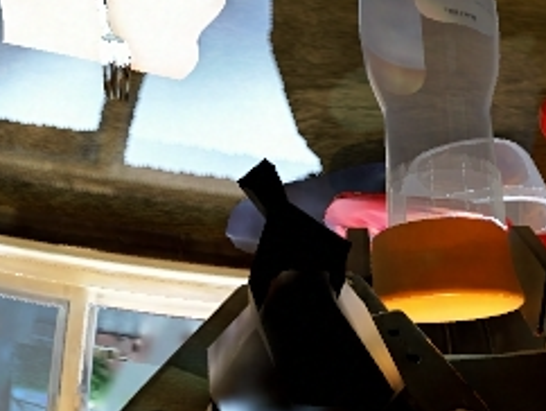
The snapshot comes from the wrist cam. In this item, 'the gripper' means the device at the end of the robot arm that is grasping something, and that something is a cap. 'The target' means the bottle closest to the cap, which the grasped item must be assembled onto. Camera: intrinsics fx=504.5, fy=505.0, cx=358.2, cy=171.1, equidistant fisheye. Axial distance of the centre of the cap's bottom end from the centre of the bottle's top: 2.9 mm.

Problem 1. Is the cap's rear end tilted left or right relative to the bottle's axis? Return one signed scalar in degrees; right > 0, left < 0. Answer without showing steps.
1
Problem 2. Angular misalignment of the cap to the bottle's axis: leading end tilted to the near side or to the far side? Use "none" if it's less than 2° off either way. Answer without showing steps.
none
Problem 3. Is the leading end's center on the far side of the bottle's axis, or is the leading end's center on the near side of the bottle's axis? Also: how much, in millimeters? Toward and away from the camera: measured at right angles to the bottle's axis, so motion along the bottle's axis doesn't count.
Unclear from this view: somewhere between 6.0 mm to the near side and 5.0 mm to the far side. I'd look again from closer, or from another side.
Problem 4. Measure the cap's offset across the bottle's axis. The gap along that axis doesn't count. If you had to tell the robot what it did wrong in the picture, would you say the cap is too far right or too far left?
I'd say it's too far left.
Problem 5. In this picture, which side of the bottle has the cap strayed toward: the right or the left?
It has strayed toward the left.
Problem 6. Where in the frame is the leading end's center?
[439, 240]
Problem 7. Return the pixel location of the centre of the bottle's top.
[447, 234]
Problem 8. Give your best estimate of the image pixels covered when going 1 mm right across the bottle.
2.9
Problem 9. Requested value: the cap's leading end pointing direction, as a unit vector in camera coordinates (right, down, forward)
[0.00, -0.90, 0.43]
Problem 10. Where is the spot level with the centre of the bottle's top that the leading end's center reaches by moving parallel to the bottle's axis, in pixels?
[439, 232]
